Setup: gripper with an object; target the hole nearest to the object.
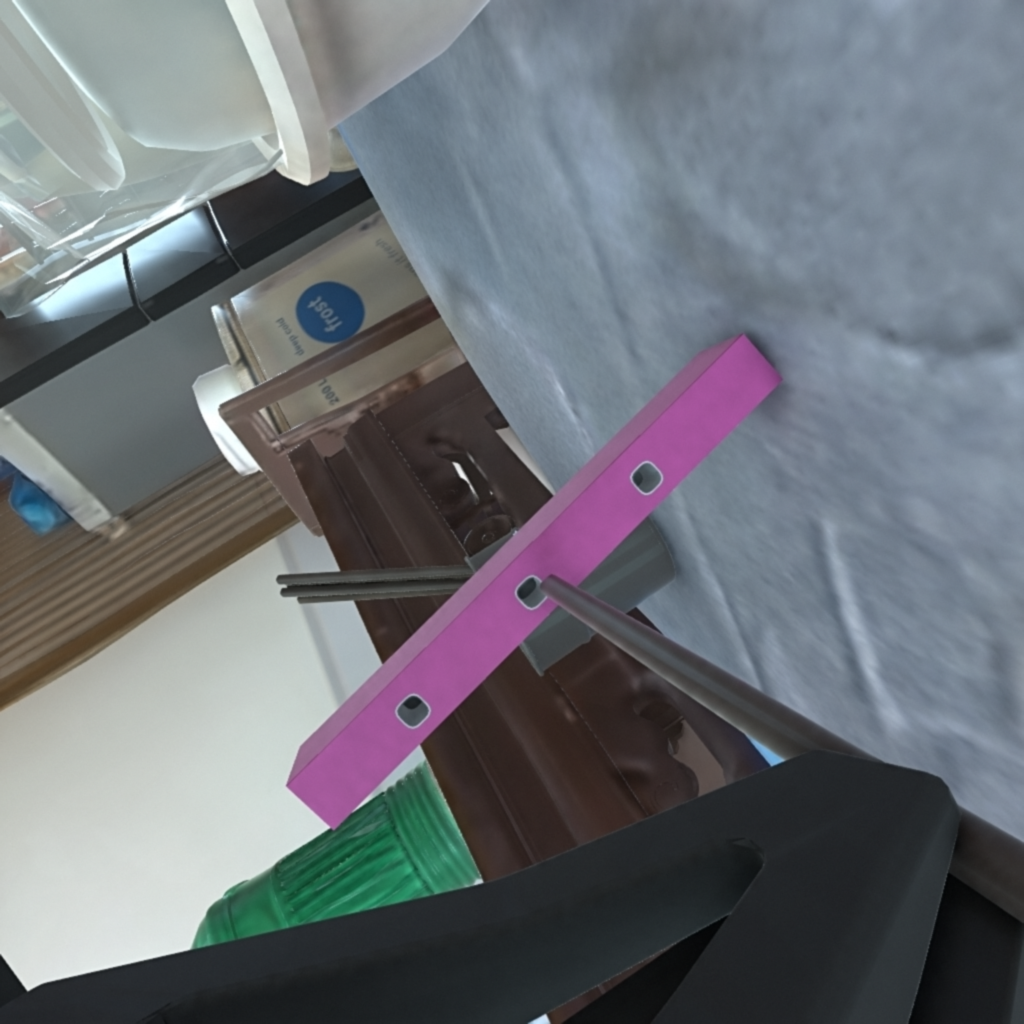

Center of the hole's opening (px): [531, 592]
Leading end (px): [551, 586]
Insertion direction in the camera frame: [-0.15, -0.04, 0.99]
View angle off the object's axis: 15 degrees
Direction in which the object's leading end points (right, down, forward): [-0.17, -0.04, 0.98]
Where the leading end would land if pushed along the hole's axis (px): [545, 582]

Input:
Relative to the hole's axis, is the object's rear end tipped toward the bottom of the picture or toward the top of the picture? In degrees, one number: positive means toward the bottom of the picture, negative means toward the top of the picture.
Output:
0

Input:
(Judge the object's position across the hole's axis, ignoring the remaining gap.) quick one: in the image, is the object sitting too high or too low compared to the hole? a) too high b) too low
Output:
a

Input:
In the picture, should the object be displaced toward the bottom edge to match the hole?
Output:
Yes

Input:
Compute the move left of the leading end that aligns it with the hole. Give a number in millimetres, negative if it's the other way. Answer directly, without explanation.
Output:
+3.7

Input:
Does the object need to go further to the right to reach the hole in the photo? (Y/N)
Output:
N
